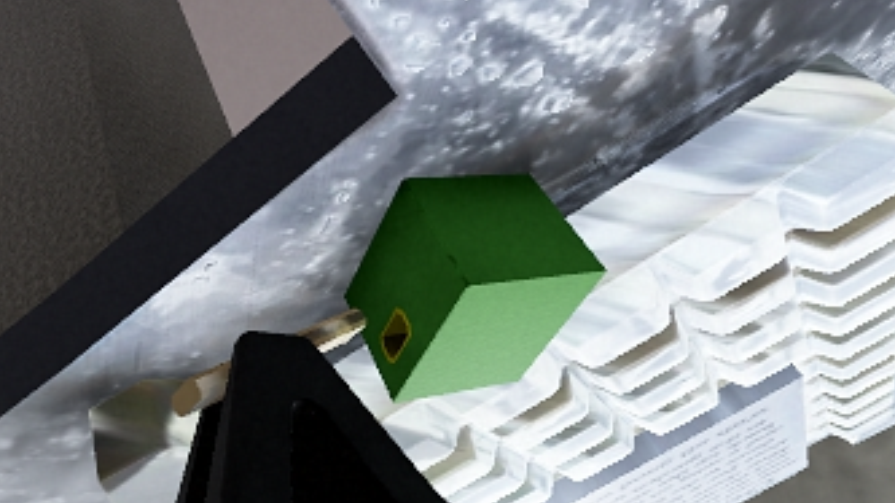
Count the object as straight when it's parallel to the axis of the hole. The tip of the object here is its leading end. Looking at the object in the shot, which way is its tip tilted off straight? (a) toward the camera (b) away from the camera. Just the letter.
b
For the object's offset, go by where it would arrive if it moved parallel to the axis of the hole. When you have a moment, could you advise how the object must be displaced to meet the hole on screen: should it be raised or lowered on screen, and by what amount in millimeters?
Lowered, 3.4 mm
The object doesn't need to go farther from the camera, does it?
Yes, it does.
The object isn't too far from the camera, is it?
No, it isn't.
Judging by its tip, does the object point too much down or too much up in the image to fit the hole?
up
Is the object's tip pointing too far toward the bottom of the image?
No
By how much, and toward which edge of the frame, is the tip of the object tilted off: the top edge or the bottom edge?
11° toward the top edge
